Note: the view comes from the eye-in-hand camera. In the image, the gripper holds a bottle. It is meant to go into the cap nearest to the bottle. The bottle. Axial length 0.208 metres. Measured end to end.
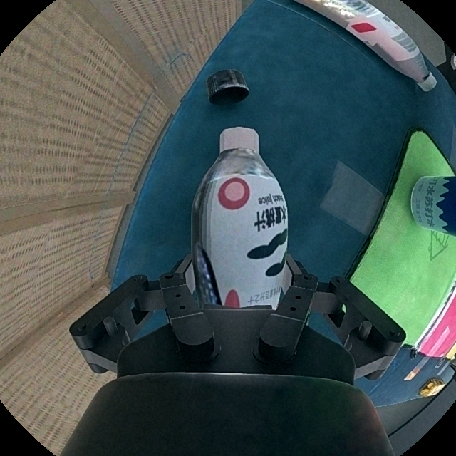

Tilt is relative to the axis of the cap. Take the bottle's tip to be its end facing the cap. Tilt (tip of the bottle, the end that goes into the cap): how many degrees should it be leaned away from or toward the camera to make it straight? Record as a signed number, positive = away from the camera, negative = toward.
-7°
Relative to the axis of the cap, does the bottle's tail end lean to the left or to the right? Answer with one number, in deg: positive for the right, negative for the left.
-12
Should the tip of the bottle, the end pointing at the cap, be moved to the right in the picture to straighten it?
No
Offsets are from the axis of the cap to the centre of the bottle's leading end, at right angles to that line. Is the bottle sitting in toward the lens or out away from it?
in
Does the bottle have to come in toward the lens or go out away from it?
out
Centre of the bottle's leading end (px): (239, 134)
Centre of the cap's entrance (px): (229, 96)
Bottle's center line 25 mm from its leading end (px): (239, 166)
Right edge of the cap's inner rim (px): (247, 92)
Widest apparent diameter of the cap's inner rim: 36 px
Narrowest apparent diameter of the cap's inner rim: 16 px
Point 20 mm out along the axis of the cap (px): (234, 117)
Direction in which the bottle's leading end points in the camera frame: [0.00, -1.00, -0.08]
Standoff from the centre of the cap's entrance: 37.4 mm
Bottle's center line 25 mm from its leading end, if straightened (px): (246, 166)
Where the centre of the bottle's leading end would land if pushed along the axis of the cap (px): (228, 92)
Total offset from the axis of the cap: 7.7 mm
